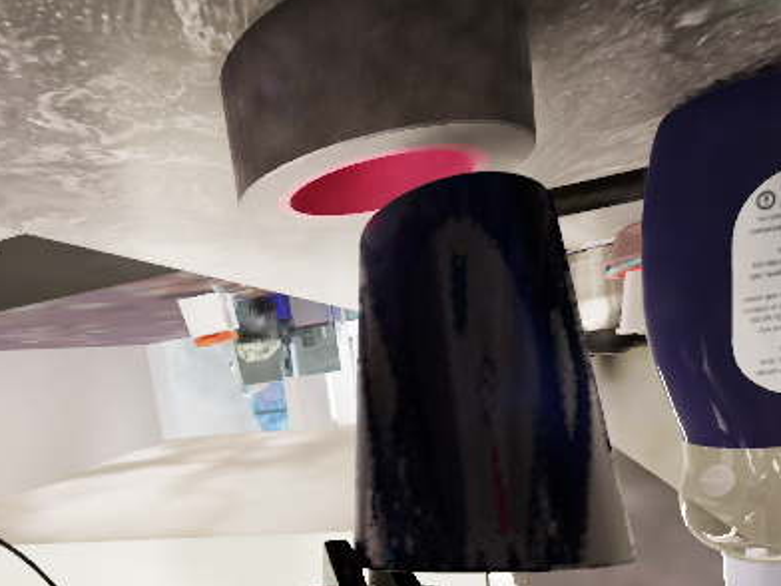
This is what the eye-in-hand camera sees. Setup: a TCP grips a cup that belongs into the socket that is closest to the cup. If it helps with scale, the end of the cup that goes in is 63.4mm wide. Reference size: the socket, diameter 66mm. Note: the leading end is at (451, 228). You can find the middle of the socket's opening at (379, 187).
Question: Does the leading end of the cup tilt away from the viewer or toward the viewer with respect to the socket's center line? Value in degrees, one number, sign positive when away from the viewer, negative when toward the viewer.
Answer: 19
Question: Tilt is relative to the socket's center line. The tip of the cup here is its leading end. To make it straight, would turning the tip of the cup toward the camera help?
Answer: Yes
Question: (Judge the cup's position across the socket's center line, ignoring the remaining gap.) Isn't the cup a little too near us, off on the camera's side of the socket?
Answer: Yes
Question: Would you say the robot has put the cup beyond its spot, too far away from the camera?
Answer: No
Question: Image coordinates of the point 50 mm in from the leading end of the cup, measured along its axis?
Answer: (465, 376)
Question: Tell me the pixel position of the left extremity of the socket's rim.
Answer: (292, 208)
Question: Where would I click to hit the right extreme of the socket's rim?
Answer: (475, 165)
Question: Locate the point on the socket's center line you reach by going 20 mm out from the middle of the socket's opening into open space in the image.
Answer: (385, 244)
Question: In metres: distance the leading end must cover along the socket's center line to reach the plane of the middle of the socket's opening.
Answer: 0.0219 m
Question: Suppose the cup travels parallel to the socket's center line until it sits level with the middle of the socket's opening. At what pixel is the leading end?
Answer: (444, 157)
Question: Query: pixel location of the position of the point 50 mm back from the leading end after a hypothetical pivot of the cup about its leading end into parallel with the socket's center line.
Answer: (465, 380)
